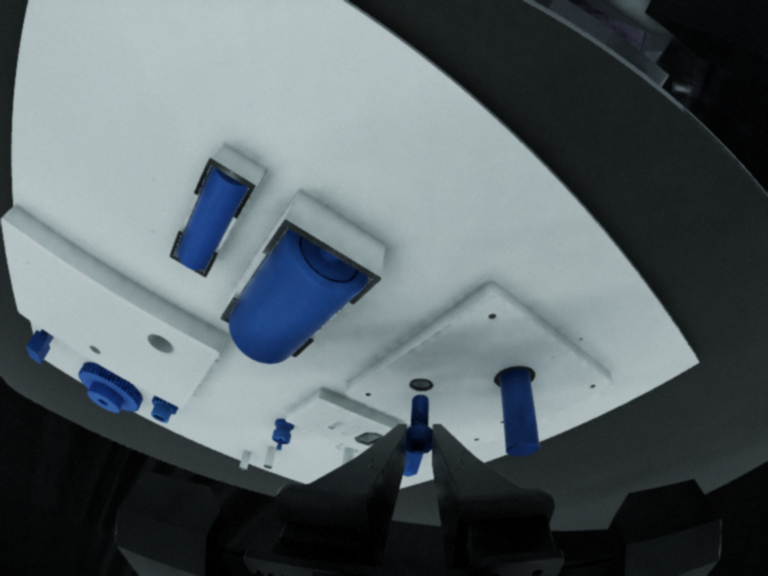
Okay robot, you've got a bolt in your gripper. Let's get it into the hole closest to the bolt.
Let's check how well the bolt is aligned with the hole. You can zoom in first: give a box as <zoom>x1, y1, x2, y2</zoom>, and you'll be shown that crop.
<zoom>370, 340, 490, 460</zoom>
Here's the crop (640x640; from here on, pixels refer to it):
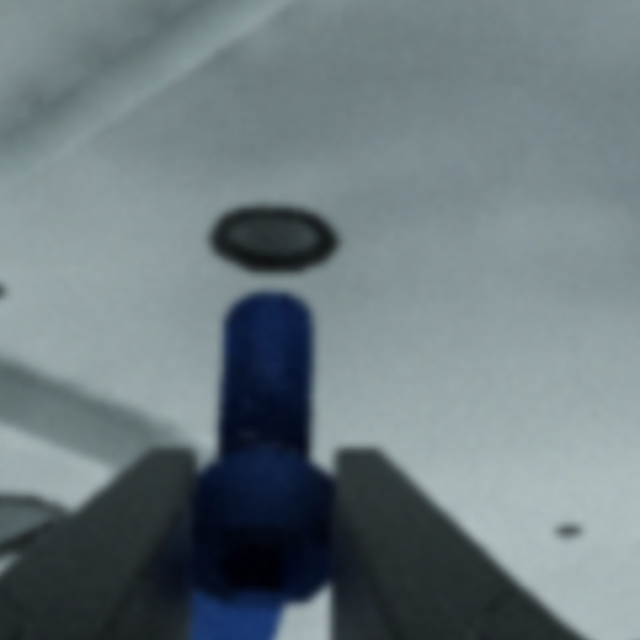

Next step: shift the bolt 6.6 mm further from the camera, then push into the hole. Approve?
No. Tilt the bolt's rear end 12.4° further from the camera, pivoting on its leading end. Then make that move, and guide it straight in.

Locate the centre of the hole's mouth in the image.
(273, 240)

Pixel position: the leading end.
(268, 320)

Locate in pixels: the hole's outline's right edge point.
(318, 241)

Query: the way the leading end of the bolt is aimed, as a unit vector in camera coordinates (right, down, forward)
[0.08, -0.53, 0.84]

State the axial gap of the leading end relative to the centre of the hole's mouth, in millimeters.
12.7 mm

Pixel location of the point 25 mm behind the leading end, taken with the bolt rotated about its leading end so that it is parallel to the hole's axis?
(257, 565)

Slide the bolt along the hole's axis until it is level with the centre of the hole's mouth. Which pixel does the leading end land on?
(273, 205)
